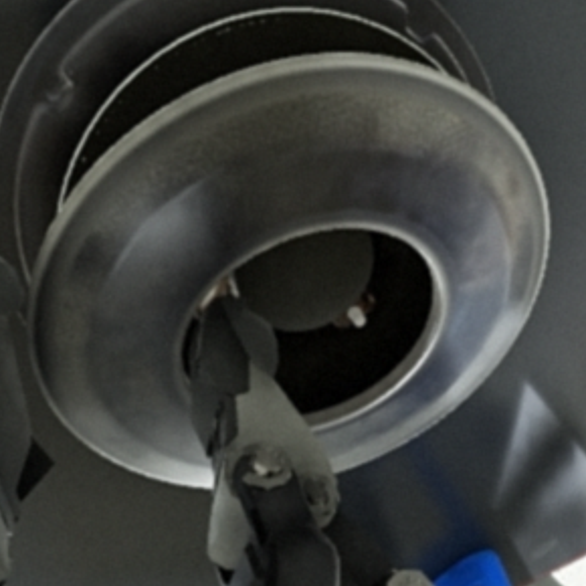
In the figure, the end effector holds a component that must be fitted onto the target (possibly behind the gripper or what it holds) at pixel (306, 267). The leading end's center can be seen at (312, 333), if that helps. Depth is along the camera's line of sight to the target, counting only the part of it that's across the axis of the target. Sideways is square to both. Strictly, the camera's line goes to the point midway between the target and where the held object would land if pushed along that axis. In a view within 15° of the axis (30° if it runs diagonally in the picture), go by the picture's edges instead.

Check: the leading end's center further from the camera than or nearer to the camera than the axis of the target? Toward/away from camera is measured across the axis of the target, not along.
further

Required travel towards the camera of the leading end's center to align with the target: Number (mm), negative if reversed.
4.4

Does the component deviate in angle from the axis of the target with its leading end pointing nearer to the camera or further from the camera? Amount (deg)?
11° nearer

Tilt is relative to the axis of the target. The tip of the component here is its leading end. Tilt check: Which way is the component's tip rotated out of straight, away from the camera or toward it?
The tip is rotated 11° toward the camera.
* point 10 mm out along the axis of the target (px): (318, 284)
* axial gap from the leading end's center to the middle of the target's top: 20.3 mm
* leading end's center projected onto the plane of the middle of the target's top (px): (290, 294)
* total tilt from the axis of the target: 12°
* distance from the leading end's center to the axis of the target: 8.8 mm
